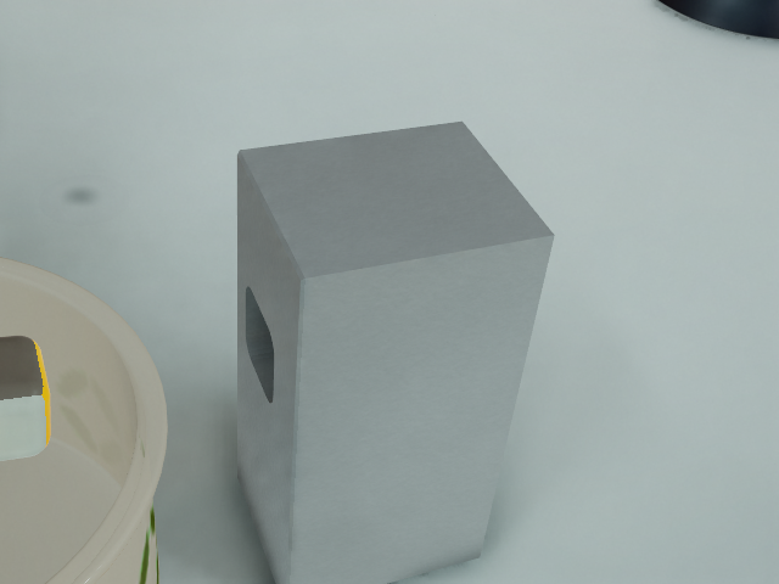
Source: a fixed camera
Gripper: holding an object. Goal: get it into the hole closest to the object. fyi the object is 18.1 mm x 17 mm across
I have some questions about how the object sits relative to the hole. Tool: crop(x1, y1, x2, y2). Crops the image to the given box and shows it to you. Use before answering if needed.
crop(0, 140, 420, 560)
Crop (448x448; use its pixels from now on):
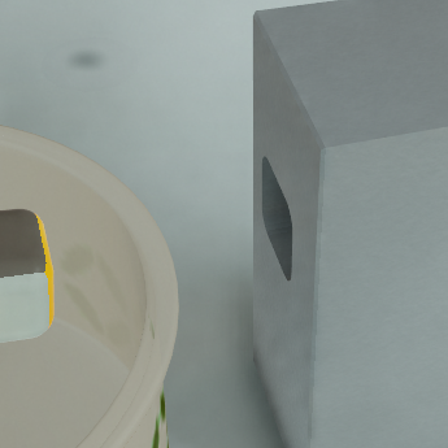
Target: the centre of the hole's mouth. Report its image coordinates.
(276, 218)
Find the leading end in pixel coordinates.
(49, 269)
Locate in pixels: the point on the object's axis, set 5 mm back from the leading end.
(17, 273)
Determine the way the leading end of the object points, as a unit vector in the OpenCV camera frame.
[0.91, -0.09, 0.40]
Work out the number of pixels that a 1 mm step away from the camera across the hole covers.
1.2
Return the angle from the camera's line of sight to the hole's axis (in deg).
78°
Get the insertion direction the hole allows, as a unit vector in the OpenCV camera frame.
[0.93, -0.17, 0.33]
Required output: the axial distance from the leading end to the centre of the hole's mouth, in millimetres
39.8 mm
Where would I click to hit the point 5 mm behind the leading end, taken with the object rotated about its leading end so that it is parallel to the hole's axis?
(17, 276)
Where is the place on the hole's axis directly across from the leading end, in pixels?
(47, 262)
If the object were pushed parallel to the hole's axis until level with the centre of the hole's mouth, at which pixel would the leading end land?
(280, 224)
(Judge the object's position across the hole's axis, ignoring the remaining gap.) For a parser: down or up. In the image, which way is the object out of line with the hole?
down
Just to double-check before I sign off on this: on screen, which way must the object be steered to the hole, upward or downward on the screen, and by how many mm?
Upward, 1.3 mm
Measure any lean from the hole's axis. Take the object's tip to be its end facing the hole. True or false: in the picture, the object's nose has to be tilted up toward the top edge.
True
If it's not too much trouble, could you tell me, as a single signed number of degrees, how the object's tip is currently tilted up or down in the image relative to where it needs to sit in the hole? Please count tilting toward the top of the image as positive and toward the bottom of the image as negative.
-4°
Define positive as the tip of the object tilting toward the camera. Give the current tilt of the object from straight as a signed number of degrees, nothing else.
-4
